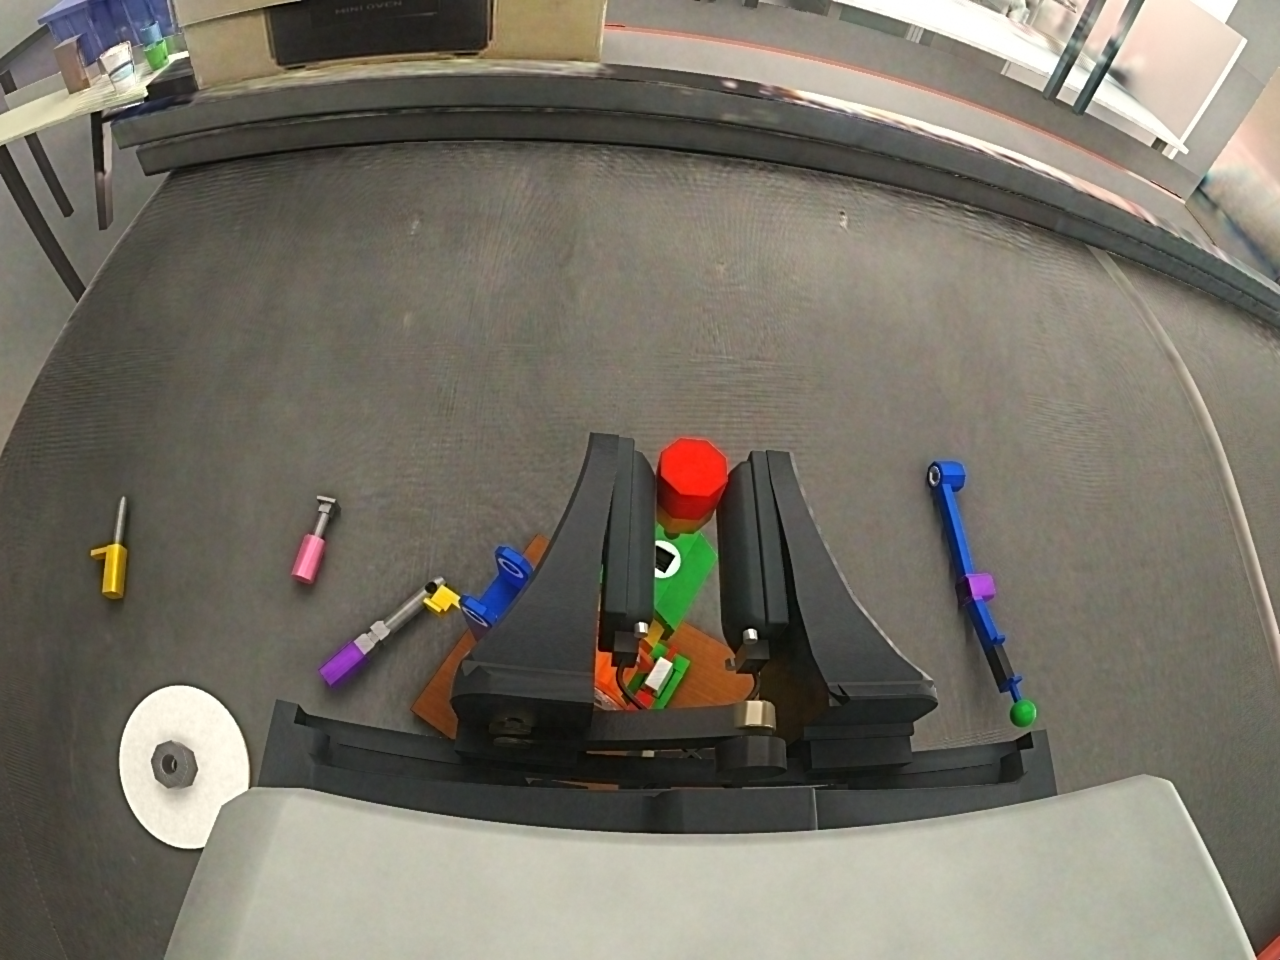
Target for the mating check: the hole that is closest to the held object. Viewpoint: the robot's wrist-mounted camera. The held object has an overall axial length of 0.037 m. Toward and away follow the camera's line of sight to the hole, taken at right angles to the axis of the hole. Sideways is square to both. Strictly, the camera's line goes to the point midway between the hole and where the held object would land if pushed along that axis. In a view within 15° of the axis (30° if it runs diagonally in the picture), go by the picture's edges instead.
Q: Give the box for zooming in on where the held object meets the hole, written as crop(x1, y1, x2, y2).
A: crop(600, 460, 760, 620)
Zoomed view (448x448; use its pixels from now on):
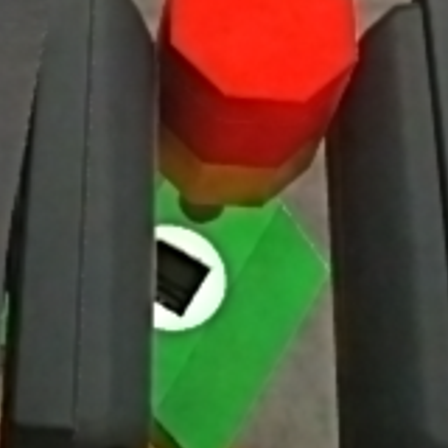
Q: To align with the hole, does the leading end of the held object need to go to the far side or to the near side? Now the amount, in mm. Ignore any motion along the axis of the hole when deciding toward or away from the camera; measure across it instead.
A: 3 mm to the far side
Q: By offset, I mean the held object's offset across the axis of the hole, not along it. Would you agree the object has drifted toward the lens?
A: Yes
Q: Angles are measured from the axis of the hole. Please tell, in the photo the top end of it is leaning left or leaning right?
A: left
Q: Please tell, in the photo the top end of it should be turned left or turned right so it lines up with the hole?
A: right
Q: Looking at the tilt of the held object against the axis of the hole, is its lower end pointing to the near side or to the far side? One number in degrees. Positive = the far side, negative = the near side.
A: -1
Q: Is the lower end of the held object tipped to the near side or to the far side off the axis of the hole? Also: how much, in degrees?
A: 1° to the near side
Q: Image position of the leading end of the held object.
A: [198, 209]
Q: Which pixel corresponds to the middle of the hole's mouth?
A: [170, 277]
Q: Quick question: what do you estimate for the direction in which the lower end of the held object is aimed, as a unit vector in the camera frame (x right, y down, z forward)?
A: [-0.11, 0.51, 0.85]
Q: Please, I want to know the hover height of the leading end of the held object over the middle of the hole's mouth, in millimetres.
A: 25
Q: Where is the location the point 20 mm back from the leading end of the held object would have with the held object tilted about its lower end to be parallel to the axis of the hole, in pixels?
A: [235, 120]
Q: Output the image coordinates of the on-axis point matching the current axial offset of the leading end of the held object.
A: [207, 186]
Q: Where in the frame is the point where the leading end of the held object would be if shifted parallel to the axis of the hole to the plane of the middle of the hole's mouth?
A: [162, 297]
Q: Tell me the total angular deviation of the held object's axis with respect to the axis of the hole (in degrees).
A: 2
